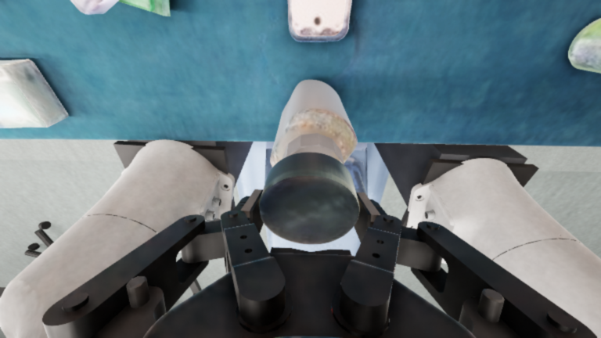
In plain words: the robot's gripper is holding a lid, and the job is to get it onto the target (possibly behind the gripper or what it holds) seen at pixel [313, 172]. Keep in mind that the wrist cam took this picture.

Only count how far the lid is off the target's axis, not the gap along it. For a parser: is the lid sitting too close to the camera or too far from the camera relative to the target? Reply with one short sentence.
It is too close to the camera.
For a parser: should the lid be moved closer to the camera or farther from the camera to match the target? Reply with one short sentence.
It should be moved farther from the camera.
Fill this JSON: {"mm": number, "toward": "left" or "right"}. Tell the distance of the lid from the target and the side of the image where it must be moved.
{"mm": 3.3, "toward": "right"}
